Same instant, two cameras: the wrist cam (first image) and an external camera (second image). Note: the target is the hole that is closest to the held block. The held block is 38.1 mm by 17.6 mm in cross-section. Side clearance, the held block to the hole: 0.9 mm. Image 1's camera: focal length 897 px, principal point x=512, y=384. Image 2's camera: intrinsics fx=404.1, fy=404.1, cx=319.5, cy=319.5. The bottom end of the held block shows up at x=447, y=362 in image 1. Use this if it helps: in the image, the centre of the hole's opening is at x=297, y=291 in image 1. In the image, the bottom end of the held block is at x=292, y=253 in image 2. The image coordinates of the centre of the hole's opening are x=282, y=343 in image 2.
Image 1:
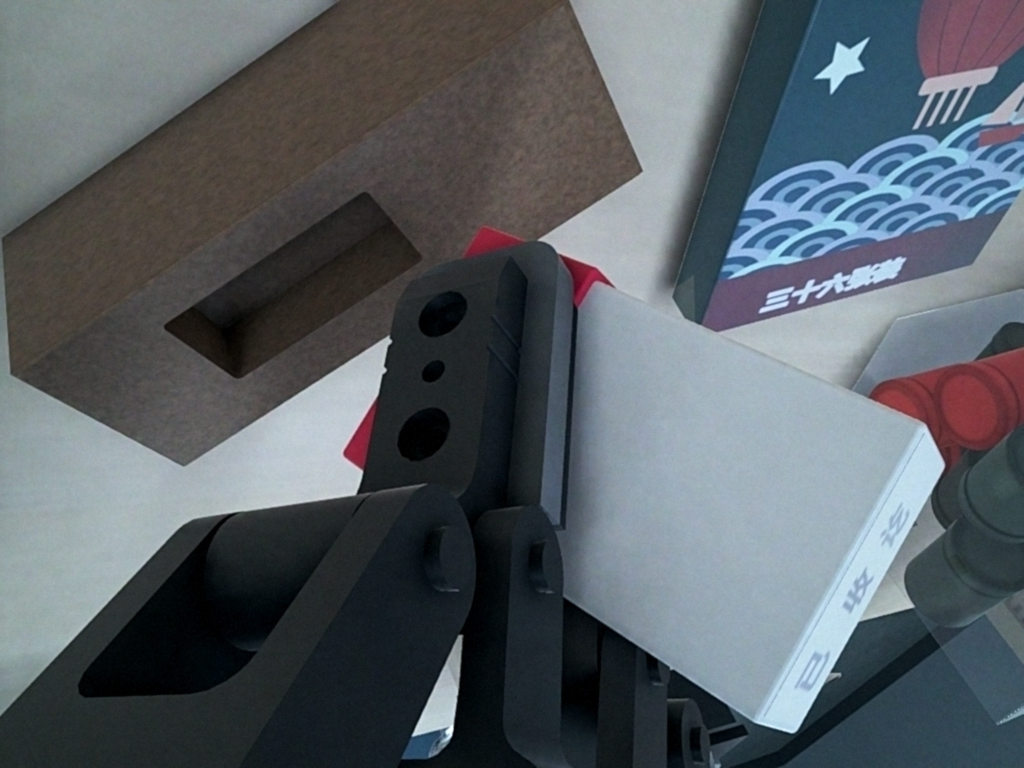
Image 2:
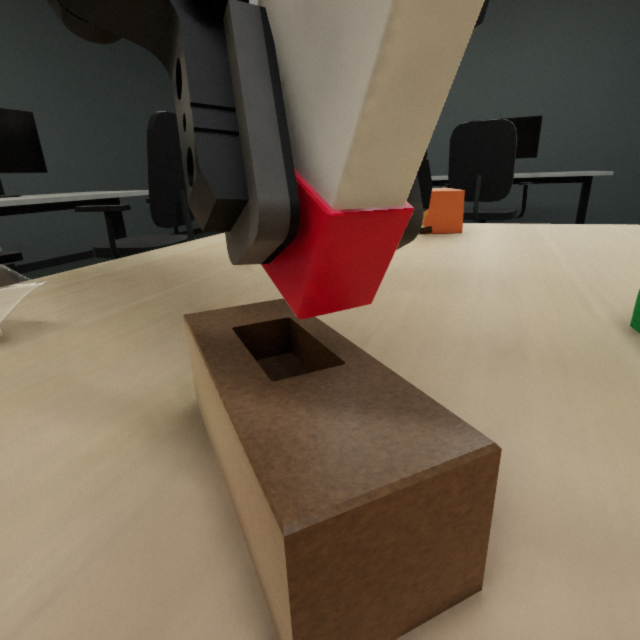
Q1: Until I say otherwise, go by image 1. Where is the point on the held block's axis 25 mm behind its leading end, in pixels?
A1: x=570, y=429

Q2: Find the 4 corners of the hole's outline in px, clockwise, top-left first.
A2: x=160, y=326, x=365, y=189, x=424, y=259, x=238, y=380

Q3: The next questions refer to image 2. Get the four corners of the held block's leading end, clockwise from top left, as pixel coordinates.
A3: x=222, y=208, x=288, y=205, x=373, y=304, x=298, y=321

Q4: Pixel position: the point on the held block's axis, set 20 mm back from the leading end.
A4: x=314, y=164

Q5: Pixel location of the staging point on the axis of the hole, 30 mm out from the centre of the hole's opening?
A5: x=274, y=235

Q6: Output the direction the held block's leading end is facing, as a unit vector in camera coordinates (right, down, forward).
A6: [-0.25, 0.71, 0.66]

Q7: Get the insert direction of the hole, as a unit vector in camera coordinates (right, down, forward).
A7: [0.04, 0.94, 0.34]

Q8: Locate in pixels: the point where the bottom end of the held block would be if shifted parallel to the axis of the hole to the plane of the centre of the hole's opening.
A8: x=299, y=370

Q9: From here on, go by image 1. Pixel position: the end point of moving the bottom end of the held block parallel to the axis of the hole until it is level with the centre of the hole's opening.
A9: x=391, y=240

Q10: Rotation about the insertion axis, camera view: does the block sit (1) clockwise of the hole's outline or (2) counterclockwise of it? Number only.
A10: 2

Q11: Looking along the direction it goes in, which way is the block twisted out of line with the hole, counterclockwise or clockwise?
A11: It's twisted 8° counterclockwise out of line.

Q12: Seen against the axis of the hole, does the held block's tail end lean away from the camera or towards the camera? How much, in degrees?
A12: 14° towards

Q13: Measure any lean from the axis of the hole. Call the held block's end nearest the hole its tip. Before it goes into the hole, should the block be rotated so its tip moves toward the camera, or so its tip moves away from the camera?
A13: It should be rotated so its tip moves toward the camera.

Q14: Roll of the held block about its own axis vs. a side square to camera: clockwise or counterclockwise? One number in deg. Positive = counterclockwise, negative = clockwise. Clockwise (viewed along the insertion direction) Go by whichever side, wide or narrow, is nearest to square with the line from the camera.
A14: -4

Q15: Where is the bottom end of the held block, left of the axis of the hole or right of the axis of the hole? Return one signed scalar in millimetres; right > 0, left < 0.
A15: 17.5

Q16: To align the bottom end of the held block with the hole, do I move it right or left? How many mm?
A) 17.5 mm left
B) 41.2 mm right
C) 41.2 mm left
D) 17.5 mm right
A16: A

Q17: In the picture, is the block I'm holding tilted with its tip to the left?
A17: Yes

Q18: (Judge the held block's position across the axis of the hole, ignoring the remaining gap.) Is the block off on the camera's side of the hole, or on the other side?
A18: the camera's side

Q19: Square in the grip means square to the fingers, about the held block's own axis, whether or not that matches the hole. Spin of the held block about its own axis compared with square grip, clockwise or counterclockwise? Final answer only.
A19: counterclockwise
